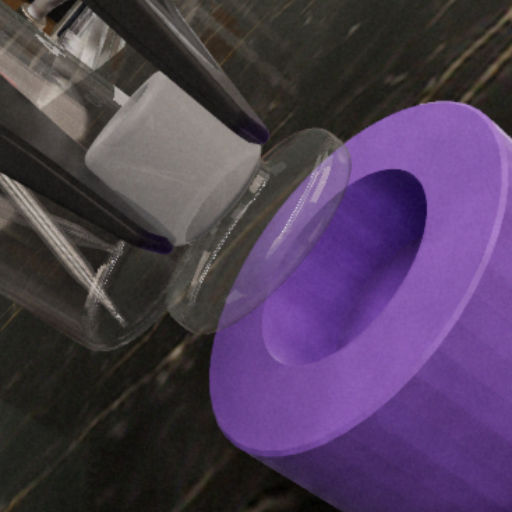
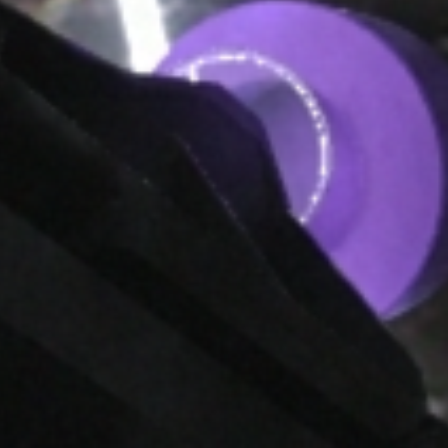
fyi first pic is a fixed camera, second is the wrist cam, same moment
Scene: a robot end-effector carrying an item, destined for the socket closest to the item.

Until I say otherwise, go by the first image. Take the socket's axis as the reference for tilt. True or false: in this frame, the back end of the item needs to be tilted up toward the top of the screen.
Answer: False

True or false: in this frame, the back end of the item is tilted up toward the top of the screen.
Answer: True

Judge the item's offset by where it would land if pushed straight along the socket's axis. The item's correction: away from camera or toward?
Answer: Away from the camera.

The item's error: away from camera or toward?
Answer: Toward the camera.

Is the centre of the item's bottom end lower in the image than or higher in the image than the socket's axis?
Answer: Lower

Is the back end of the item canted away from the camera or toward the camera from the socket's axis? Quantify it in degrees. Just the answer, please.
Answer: 7° away

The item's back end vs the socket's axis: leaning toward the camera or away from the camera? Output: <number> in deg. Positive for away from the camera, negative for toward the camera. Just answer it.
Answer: 7

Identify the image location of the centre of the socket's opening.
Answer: x=339, y=263

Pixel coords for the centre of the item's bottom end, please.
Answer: x=270, y=240

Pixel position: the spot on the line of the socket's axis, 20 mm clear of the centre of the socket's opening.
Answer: x=251, y=196

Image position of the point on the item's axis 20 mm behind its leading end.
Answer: x=175, y=159

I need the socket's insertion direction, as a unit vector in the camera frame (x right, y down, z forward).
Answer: [0.74, 0.57, 0.37]

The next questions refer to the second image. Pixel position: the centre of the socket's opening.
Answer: x=268, y=177

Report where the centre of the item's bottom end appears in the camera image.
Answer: x=236, y=151

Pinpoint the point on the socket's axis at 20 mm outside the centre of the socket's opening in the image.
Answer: x=223, y=183

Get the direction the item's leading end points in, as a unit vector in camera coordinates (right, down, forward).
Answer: [0.51, -0.19, 0.84]

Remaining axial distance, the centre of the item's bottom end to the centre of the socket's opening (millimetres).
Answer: 15 mm

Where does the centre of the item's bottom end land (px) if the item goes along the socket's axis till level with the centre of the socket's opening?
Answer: x=269, y=148

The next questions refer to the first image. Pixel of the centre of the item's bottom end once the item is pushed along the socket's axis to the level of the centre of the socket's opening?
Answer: x=335, y=288
